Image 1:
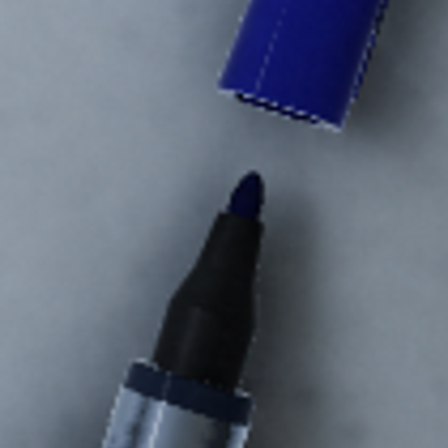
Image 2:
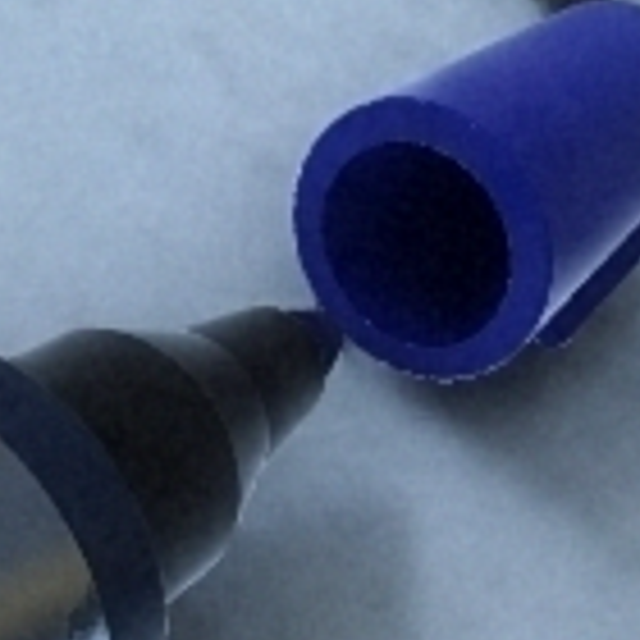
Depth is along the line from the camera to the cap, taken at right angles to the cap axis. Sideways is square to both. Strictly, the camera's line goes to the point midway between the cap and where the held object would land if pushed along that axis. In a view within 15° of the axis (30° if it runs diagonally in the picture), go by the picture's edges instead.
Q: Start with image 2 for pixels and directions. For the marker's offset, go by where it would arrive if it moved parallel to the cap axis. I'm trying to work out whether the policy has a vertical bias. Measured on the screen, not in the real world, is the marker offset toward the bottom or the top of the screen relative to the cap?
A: Bottom

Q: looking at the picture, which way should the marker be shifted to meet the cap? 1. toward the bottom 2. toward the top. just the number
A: 2

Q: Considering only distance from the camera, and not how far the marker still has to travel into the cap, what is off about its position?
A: It is too far from the camera

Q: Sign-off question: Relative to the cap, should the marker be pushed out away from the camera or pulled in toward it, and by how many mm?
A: In toward the camera, 1 mm

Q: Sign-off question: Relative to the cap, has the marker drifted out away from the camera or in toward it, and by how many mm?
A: Out away from the camera, 1 mm

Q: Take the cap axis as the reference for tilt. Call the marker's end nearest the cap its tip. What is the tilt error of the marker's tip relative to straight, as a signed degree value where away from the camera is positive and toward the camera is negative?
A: +7°

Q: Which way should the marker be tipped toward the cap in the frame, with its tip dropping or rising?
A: rising

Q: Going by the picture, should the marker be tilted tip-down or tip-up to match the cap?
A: tip-up
